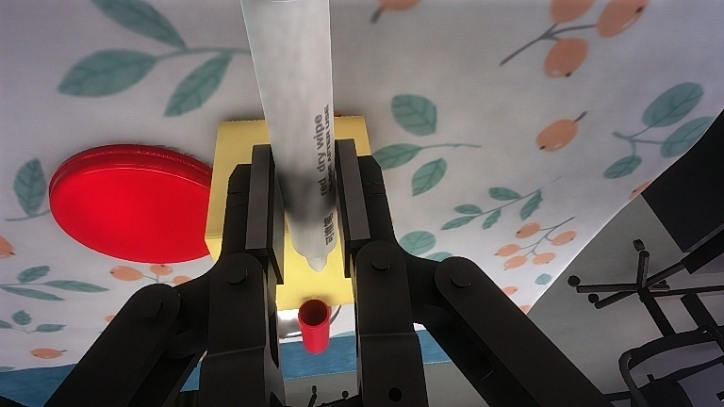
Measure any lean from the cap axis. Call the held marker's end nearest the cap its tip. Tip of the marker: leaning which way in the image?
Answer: Right

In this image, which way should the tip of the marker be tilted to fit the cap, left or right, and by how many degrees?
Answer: Left, 2 degrees

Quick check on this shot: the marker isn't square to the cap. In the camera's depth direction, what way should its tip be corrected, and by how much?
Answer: Toward the camera, 3°

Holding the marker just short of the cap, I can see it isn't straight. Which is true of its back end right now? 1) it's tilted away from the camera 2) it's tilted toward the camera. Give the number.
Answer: 2

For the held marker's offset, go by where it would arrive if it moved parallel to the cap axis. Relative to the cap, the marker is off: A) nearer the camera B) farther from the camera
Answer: B

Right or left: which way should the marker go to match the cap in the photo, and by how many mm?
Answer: Left, 3.7 mm

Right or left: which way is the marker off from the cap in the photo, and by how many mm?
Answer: Right, 3.7 mm

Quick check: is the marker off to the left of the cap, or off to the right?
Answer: It's off to the right.
